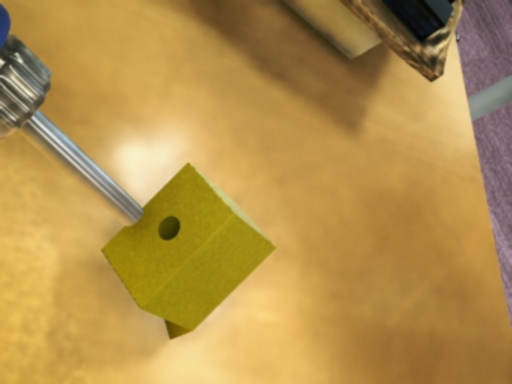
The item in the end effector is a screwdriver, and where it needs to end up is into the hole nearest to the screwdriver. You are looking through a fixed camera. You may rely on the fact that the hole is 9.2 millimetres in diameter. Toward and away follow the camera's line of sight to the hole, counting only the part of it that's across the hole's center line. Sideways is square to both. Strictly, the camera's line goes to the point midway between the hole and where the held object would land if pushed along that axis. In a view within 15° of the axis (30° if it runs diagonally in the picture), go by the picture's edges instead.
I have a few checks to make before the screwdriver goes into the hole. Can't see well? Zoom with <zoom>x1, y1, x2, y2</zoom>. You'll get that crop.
<zoom>40, 110, 220, 290</zoom>
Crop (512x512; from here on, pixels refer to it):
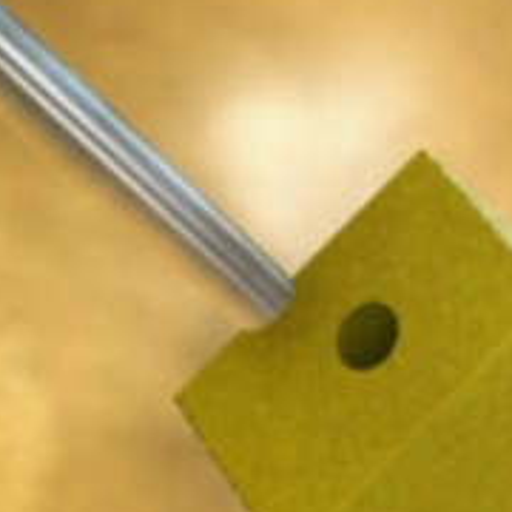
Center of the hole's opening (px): (367, 336)
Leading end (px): (265, 302)
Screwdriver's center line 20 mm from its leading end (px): (148, 195)
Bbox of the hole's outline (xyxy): [336, 301, 399, 370]
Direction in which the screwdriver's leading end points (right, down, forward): [0.47, 0.57, 0.67]
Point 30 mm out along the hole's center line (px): (223, 242)
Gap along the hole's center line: 26.5 mm
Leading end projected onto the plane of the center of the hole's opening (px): (390, 380)
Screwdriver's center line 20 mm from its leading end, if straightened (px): (150, 230)
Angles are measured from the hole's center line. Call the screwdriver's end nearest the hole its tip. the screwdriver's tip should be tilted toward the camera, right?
no
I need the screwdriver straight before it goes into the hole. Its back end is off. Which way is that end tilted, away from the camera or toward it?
Away from the camera.
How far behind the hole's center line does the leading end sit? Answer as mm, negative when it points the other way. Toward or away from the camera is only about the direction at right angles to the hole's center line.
-6.8
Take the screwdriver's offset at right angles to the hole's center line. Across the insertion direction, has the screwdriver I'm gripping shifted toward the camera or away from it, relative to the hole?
It has shifted toward the camera.
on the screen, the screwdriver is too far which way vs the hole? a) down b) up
a
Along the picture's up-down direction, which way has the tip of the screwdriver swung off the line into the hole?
Downward
